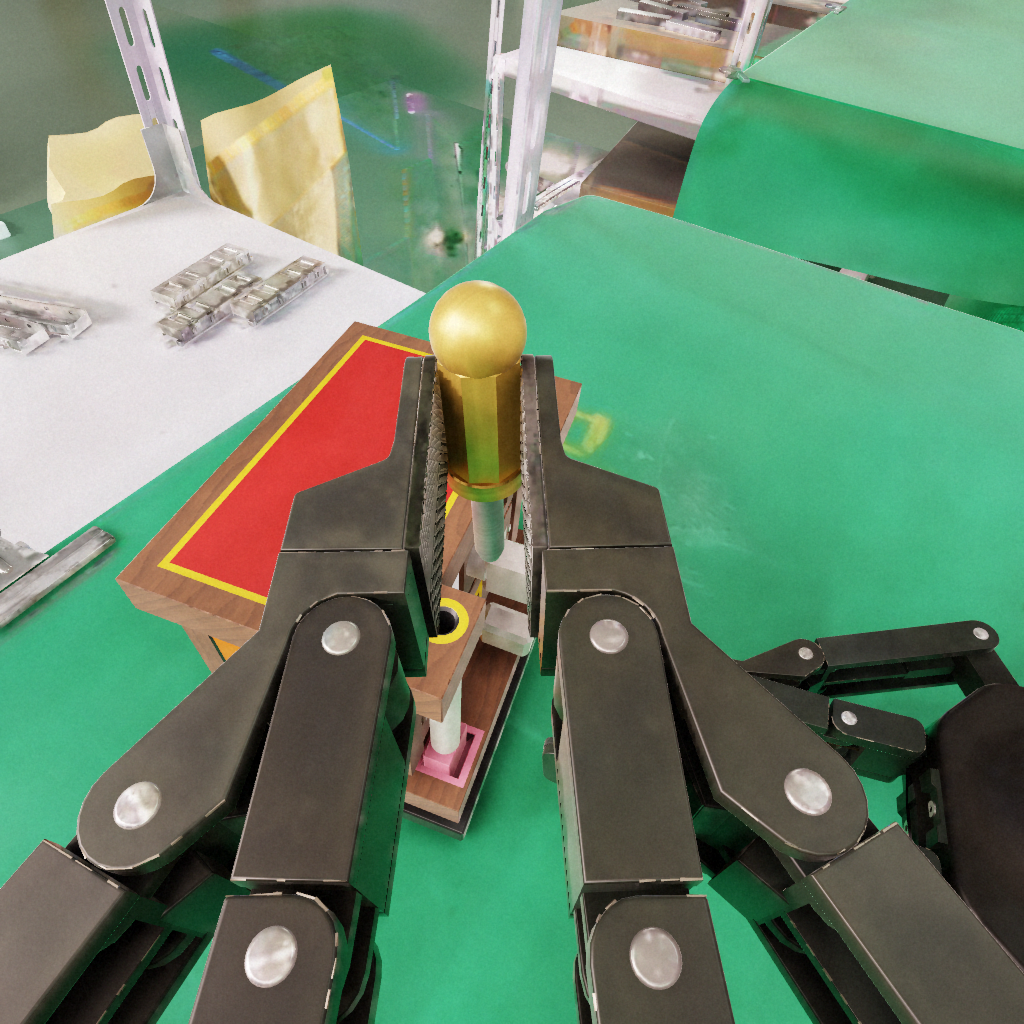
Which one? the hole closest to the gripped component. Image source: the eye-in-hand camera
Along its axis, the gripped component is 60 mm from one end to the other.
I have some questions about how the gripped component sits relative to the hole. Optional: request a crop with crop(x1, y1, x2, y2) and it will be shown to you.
crop(340, 420, 600, 680)
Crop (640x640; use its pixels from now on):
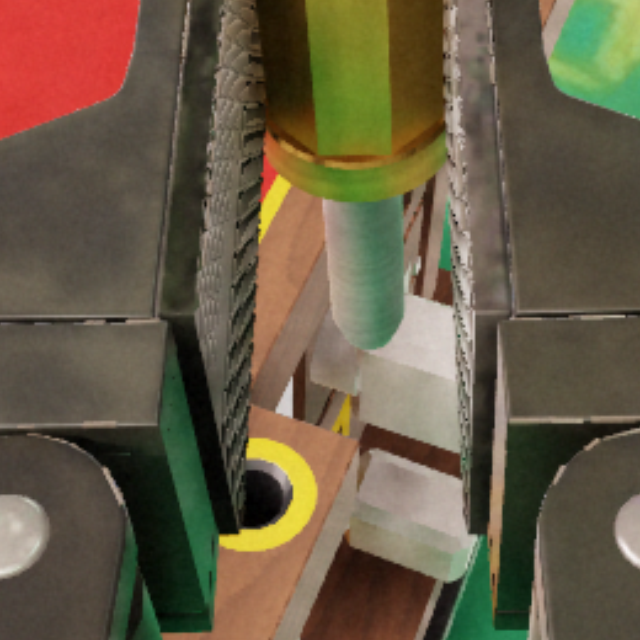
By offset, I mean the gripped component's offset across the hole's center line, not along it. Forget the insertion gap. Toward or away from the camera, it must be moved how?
Away from the camera
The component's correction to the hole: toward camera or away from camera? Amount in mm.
Away from camera, 4 mm.
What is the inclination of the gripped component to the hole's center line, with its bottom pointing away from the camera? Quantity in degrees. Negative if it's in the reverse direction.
0
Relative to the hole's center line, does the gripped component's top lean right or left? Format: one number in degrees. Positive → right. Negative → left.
-5
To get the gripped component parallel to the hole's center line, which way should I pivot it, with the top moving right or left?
Right
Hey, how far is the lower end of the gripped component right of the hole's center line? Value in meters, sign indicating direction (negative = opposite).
+0.010
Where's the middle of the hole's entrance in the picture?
[251, 493]
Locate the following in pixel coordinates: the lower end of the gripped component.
[369, 331]
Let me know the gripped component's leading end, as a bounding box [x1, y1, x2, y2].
[340, 308, 399, 356]
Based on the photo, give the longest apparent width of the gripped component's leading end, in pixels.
60
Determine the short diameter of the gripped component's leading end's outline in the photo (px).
48
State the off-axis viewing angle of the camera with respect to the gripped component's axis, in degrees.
37
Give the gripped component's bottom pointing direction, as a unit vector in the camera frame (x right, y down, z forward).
[0.01, 0.65, 0.76]
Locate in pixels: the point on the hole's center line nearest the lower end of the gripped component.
[247, 294]
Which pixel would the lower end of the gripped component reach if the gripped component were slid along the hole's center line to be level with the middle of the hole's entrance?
[354, 526]
